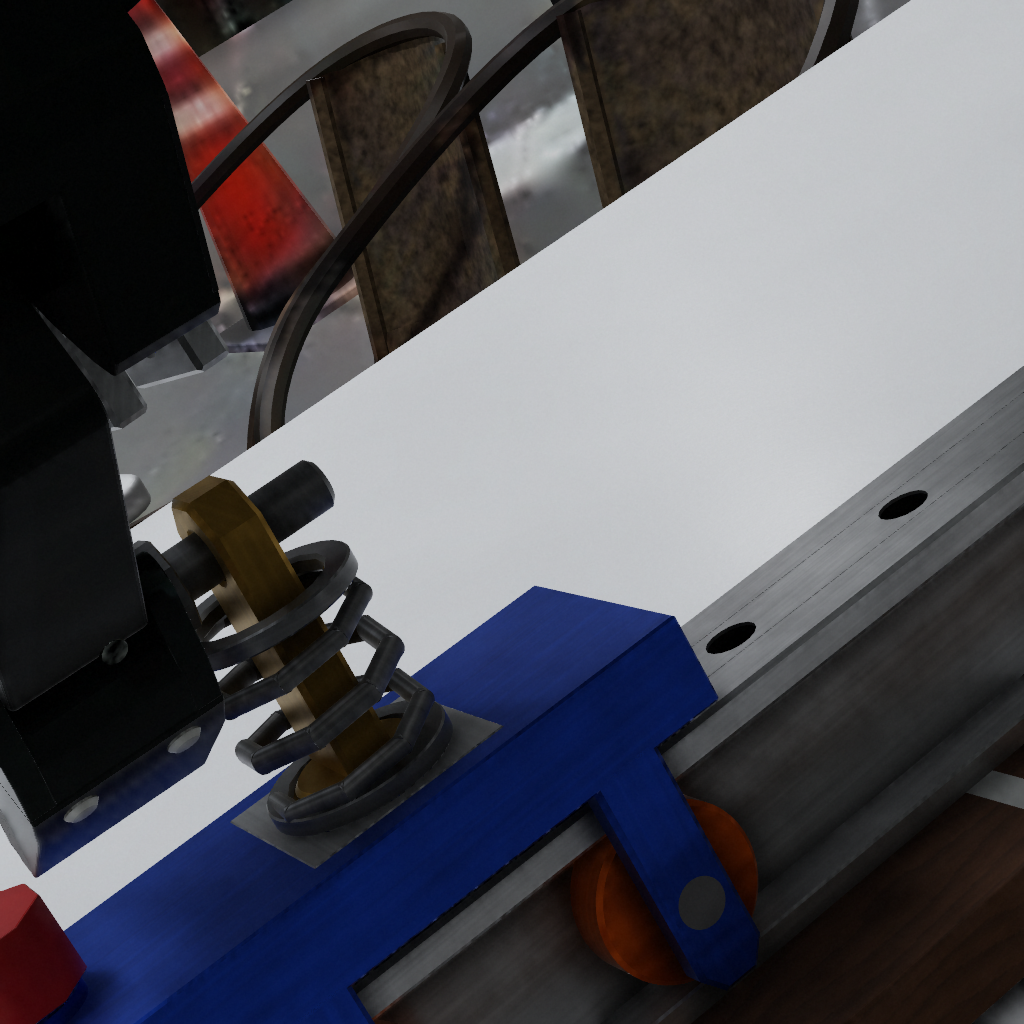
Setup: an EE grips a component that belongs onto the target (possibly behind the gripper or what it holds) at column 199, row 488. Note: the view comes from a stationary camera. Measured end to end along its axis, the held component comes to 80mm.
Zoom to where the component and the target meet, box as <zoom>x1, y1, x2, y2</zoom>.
<zoom>40, 310, 290, 560</zoom>
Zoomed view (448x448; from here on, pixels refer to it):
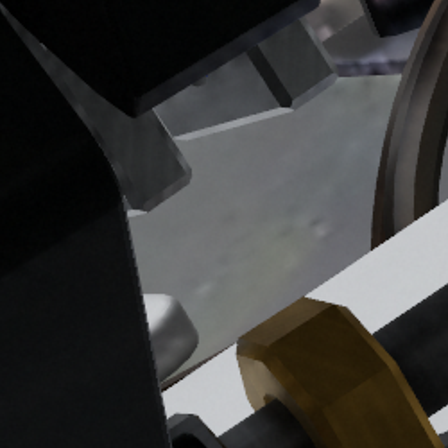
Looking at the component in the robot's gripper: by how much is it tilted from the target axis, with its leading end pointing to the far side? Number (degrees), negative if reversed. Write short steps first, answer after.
If it were straight, the component would be seen about 79° from end-on
It's seen about 84° from end-on
Its back end leans 84 - 79 = 5° to the far side, so its leading end points to the near side
Answer: -5
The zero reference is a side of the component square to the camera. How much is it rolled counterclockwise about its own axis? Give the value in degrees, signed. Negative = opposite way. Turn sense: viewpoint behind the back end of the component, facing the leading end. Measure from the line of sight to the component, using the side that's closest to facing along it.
19
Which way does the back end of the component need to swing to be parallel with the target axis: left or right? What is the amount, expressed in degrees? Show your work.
Leading end at (187, 161)
10 mm back along its center line: (115, 51)
If it were straight, that would be at (120, 49)
The difference has a component of 4.8 px left
At about 13.23 px/mm, that's 4.8 / 13.23 = 0.4 mm
Its back end leans asin(0.4 / 10) = 2° that way, so its leading end points right
Answer: Right, 2 deg
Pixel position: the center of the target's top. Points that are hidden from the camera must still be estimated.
(285, 320)
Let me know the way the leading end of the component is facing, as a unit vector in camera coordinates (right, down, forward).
[0.51, 0.83, 0.23]
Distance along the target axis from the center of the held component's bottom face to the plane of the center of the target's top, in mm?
14.8 mm
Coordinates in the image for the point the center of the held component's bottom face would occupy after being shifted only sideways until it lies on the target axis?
(188, 159)
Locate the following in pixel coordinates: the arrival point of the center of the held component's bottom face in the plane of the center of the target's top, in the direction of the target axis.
(284, 322)
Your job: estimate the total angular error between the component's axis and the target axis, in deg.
5 deg
